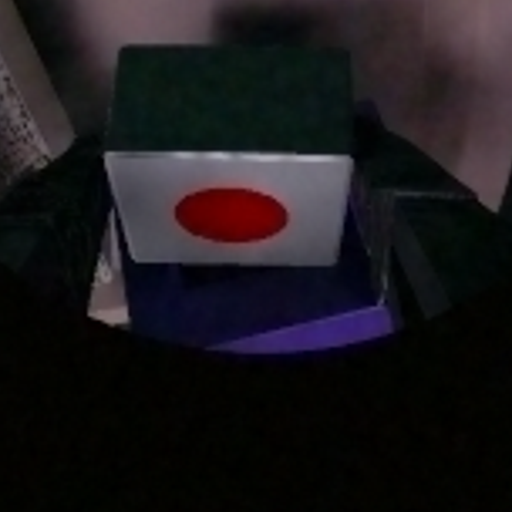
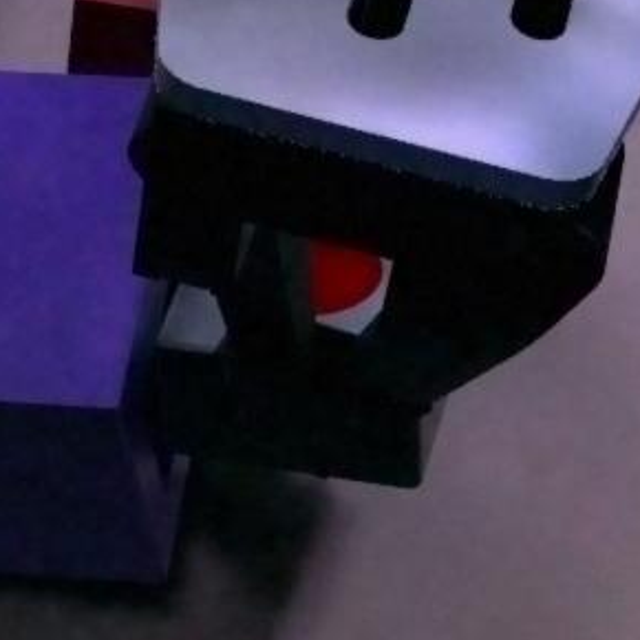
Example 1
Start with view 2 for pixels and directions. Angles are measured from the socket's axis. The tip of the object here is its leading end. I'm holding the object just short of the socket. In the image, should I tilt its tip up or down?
Down

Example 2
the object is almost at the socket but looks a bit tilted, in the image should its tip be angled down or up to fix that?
its tip should be angled down.

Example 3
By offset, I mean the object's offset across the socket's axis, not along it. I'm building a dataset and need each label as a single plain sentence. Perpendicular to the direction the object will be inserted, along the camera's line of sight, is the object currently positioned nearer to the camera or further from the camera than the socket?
It is positioned further from the camera.

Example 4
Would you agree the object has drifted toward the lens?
No

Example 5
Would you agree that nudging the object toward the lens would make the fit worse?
No

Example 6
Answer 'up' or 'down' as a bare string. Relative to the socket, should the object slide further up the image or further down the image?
down

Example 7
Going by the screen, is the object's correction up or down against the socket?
The correction is down on the screen.

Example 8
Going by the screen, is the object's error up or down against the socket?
The error is up on the screen.

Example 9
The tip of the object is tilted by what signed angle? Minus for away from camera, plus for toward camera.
-2°
